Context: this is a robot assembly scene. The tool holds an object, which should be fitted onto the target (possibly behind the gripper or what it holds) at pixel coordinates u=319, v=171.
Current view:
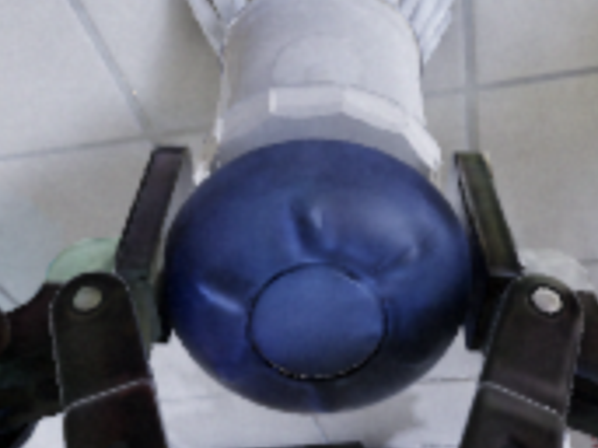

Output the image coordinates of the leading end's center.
(316, 281)

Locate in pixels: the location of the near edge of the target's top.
(320, 80)

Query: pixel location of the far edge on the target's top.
(317, 240)

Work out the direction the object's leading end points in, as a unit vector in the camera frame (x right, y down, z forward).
[0.00, -0.41, 0.91]

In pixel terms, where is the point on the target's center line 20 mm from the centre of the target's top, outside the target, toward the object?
(317, 246)

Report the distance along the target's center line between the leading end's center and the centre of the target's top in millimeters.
28.0 mm

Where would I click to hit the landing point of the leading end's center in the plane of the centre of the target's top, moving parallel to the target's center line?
(318, 172)

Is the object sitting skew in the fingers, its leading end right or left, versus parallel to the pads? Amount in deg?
0°

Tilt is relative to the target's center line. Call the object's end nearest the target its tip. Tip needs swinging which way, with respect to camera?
Toward the camera.

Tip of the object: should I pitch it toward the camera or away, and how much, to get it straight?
Toward, 25°

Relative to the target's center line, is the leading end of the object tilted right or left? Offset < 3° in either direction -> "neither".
neither

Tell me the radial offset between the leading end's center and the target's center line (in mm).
0.4
